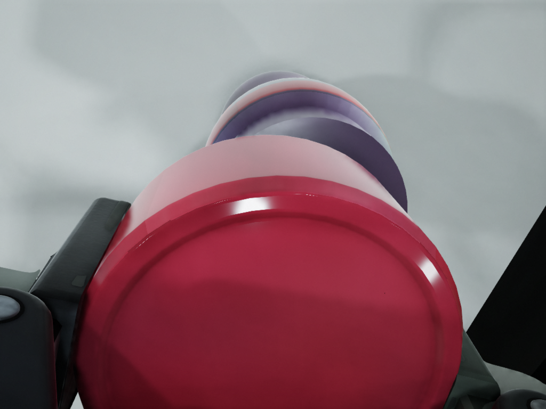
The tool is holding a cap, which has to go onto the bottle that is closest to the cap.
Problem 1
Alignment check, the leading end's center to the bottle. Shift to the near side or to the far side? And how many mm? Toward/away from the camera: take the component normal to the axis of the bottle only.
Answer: 2 mm to the near side
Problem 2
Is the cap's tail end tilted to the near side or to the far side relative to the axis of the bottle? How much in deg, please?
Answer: 2.8° to the far side
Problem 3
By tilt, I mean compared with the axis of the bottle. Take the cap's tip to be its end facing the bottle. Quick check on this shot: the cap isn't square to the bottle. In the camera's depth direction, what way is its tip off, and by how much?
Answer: Toward the camera, 2.8°
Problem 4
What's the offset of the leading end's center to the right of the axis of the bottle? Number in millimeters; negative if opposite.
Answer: -11
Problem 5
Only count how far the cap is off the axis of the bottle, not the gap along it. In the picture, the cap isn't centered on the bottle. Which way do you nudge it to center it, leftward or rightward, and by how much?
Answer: Rightward, 11 mm
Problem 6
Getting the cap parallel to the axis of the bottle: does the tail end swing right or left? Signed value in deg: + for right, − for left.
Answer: -1.4
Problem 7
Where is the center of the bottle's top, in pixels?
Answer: (308,216)
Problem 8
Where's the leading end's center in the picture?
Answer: (261,277)
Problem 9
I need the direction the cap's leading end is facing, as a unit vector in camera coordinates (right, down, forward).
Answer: [-0.07, -0.33, 0.94]
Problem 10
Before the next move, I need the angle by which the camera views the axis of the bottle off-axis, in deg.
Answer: 18.5
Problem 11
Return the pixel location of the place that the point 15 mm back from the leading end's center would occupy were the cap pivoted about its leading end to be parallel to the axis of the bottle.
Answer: (263,318)
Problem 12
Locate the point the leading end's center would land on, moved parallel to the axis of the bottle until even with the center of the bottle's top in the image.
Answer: (259,233)
